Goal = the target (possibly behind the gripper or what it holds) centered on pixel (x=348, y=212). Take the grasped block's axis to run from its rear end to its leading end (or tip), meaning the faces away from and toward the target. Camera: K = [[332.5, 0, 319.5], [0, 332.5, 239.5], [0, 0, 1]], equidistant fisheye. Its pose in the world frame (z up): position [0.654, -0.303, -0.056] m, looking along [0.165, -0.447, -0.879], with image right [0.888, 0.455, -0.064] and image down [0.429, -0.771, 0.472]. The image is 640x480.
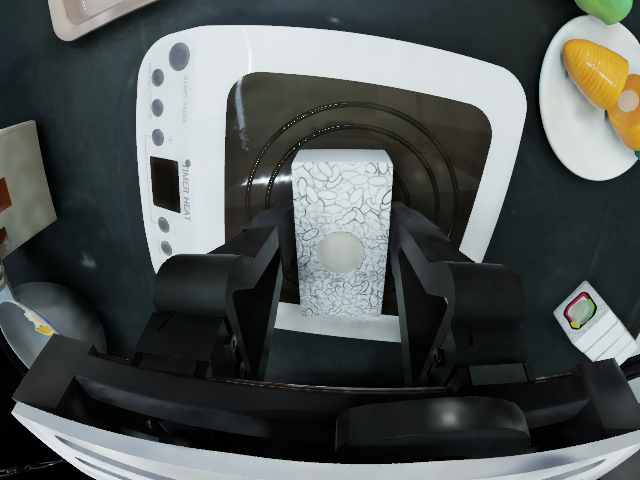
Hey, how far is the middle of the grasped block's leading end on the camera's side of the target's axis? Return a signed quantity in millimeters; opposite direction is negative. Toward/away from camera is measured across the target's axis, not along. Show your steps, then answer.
Leading end at [342, 226], target at [348, 212]
Gap along the axis ≈ 0.5 mm
Pushed straight on, it lands at [342, 226]
Its miss has a component of 13.7 px farther from the camera
Scale that way ≈ 2.04 px/mm
Offset = 13.7 / 2.04 = 6.7 mm
Answer: -6.7

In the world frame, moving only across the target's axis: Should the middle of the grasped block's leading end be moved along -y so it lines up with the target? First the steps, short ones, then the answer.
Move right ≈ 3.0 mm, along [0.87, 0.49, 0.00]
Move farther from the camera ≈ -6.7 mm, along [0.49, -0.87, 0.00]
y: 3.0 × 0.49 + -6.7 × -0.87 = 7.3 mm
Answer: no

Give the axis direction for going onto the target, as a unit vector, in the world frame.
[0.00, 0.00, -1.00]

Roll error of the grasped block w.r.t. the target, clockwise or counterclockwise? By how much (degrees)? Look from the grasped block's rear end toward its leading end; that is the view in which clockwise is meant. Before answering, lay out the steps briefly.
Across its leading end, its midline runs from [301, 226] to [382, 227]
Matched to the target, that would run from [301, 221] to [381, 232]
So it's rolled about 8° counterclockwise
Answer: counterclockwise, 8°

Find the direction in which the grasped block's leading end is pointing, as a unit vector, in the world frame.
[0.00, 0.00, -1.00]

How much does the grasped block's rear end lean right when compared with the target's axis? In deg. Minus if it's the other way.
0

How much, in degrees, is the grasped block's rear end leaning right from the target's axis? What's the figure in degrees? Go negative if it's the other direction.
0
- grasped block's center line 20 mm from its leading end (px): [342, 249]
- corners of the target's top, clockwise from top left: [197, 24], [536, 78], [446, 346], [204, 317]
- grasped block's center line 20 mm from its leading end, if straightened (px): [341, 248]
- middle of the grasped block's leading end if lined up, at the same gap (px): [348, 213]
